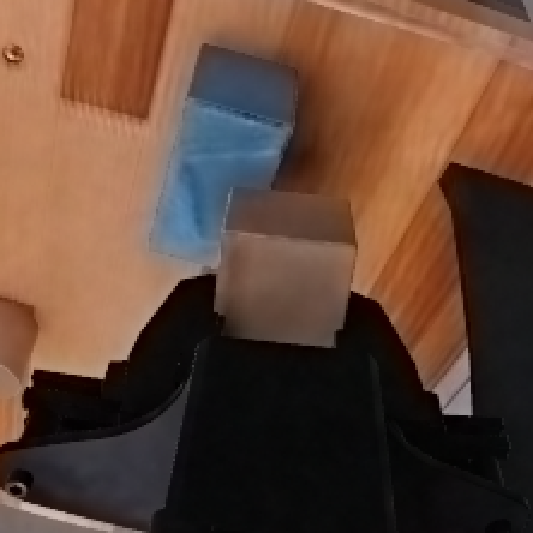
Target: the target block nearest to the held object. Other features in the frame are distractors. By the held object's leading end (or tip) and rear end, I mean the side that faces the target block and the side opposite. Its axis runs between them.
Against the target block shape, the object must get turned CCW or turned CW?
CW
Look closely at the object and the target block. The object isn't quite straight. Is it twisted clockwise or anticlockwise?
anticlockwise
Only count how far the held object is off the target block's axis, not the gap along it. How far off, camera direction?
7.5 mm too far from the camera.
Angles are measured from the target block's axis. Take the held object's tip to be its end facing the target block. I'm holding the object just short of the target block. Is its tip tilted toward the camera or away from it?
Away from the camera.
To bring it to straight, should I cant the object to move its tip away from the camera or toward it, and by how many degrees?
Tip toward the camera, 22°
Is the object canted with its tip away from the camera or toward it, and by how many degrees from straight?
Tip away from the camera, 22°
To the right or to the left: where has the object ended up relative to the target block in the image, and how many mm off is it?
To the right, 20.6 mm
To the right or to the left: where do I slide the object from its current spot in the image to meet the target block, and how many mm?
To the left, 20.6 mm
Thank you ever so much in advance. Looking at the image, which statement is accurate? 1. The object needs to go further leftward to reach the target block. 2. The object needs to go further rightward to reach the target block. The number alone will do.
1
